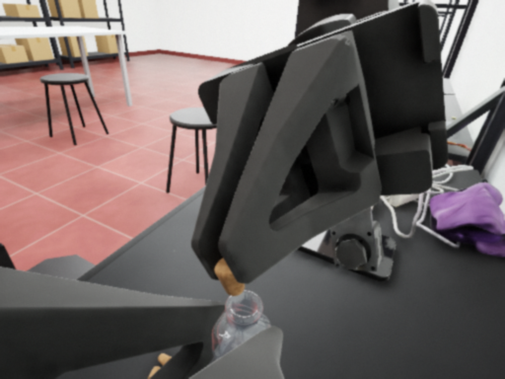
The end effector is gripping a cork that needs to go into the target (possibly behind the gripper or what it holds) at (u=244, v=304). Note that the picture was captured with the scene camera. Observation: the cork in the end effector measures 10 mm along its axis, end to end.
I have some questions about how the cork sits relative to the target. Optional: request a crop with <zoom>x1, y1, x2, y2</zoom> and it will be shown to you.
<zoom>200, 210, 300, 310</zoom>
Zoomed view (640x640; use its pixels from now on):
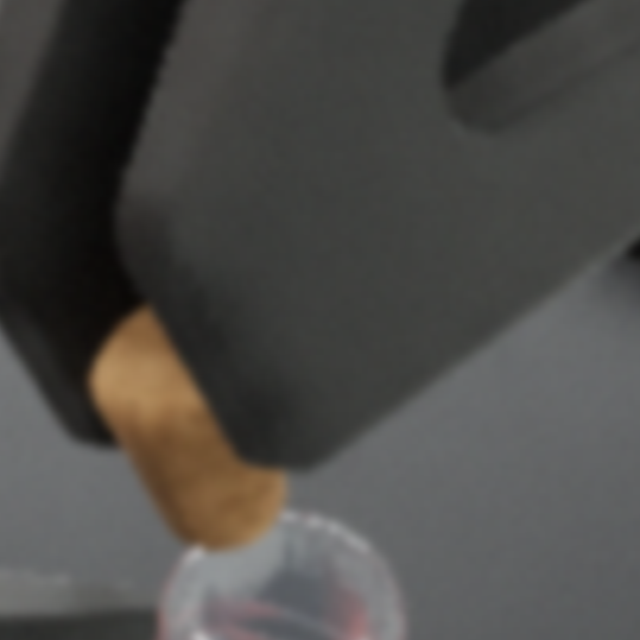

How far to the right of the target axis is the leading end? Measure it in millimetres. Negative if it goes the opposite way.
-3

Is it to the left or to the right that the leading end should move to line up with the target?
Right

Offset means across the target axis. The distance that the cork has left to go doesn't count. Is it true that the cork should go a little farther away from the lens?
No

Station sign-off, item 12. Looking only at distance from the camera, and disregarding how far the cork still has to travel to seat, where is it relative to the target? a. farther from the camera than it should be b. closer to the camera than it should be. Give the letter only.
a

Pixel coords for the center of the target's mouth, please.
(284, 602)

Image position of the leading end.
(227, 513)

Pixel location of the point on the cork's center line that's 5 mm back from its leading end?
(205, 429)

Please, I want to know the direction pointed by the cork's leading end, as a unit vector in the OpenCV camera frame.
[0.16, 0.87, 0.46]

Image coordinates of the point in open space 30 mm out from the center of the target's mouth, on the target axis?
(318, 31)

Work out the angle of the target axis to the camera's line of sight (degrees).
37

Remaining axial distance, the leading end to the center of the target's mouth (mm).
1 mm

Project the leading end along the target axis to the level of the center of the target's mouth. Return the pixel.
(226, 531)

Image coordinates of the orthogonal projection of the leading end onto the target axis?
(285, 584)
